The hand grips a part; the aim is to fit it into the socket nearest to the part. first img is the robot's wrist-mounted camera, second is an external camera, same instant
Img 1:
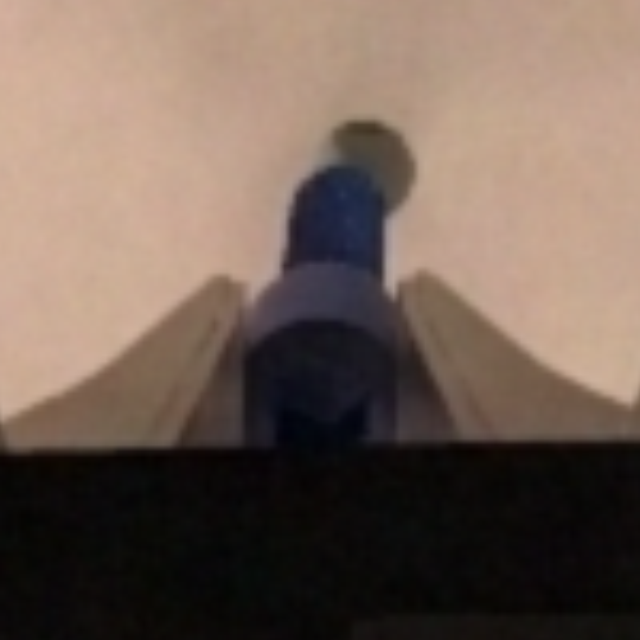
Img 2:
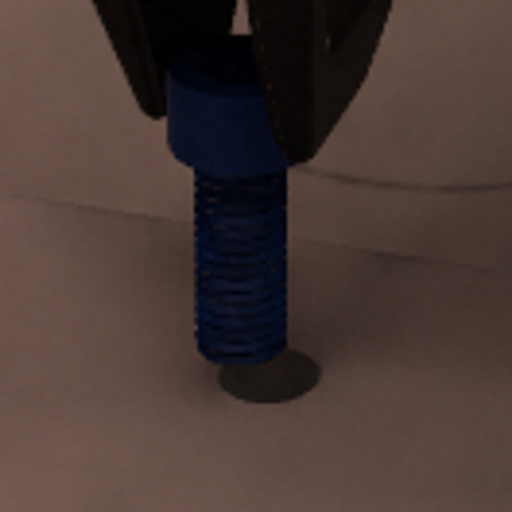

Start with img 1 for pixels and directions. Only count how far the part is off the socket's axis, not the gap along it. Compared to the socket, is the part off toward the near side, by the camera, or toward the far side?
Toward the far side, 2 mm.
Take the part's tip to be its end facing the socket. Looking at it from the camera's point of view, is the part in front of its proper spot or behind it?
behind
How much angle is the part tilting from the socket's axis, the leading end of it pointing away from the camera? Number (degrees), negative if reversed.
5
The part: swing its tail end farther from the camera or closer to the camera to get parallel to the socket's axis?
farther
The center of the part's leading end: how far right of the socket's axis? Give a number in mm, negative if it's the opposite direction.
-2
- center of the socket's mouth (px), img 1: x=363, y=171
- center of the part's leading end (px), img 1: x=338, y=210
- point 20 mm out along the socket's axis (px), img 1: x=350, y=317
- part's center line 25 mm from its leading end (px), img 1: x=319, y=382
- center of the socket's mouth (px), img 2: x=269, y=374
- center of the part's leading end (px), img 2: x=240, y=344
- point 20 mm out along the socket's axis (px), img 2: x=257, y=186
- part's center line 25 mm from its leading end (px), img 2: x=239, y=97
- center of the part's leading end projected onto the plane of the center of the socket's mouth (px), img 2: x=243, y=377
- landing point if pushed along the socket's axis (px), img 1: x=341, y=187
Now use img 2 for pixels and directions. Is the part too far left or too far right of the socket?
left
